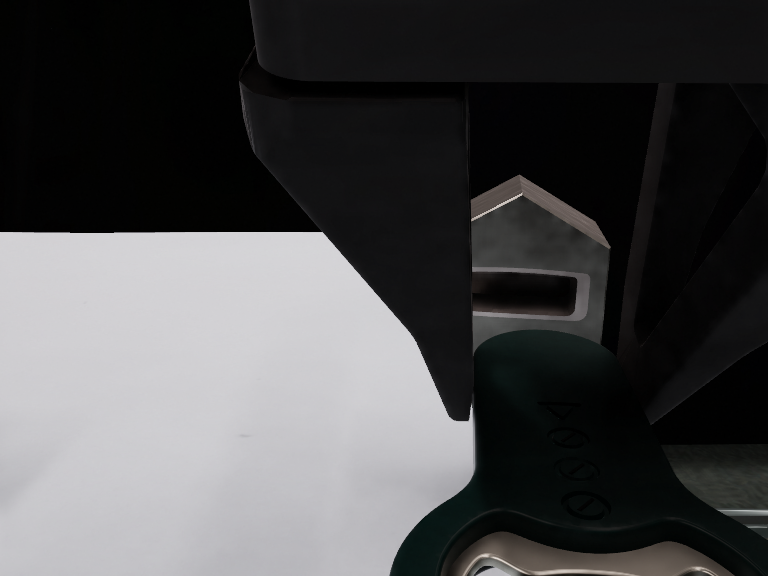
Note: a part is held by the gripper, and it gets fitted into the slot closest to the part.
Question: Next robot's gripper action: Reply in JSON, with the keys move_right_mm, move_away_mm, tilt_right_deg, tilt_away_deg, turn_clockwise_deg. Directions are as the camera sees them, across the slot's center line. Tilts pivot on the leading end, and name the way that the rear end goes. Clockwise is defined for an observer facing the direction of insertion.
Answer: {"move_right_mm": -3.4, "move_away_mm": -4.6, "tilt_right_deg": -2, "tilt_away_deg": -2, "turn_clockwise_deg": 1}
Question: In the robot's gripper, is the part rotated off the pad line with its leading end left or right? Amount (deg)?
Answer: Right, 1°
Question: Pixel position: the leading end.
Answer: (538, 348)
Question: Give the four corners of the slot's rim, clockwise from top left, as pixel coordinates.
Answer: (458, 269), (578, 275), (574, 317), (456, 310)
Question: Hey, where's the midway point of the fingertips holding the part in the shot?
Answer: (544, 396)
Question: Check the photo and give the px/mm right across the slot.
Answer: 4.5
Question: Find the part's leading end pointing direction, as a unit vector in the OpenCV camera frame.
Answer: [0.11, -0.32, 0.94]
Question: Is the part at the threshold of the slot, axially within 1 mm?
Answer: No
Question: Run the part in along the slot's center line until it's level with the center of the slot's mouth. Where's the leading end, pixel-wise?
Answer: (533, 310)
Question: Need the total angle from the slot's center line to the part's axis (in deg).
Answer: 3°
